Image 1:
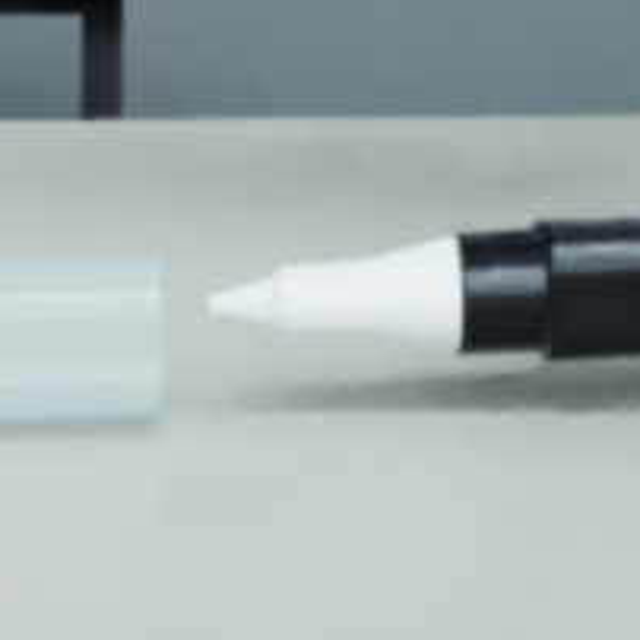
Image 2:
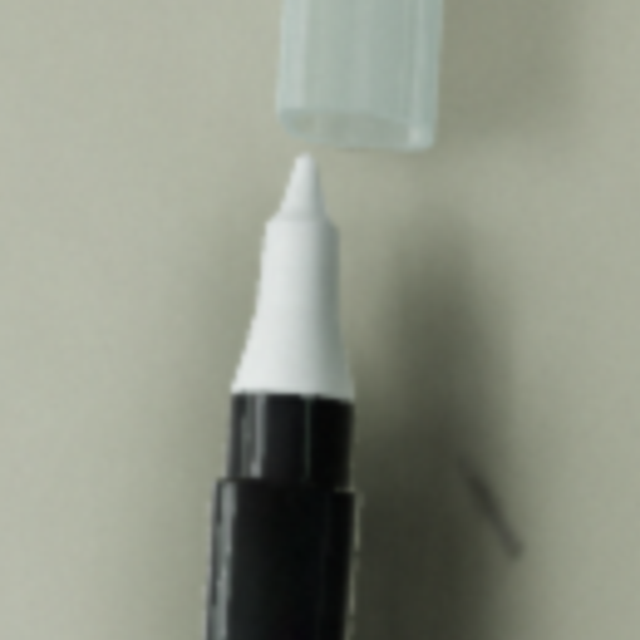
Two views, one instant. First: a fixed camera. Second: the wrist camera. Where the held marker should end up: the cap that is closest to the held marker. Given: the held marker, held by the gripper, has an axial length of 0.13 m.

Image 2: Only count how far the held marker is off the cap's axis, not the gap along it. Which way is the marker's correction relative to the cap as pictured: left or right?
Right

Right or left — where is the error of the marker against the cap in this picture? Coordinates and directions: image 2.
Left

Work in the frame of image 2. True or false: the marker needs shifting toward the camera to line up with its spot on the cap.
False
